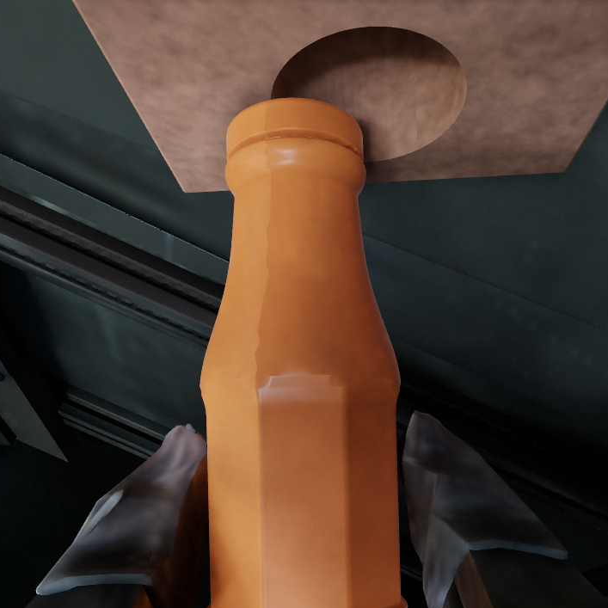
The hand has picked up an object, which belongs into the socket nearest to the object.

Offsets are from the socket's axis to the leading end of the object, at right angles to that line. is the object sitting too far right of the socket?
no
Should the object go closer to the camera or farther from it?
Closer
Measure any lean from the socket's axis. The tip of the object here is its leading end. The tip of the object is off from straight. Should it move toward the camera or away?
away
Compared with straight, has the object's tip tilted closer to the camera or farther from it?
Closer to the camera.
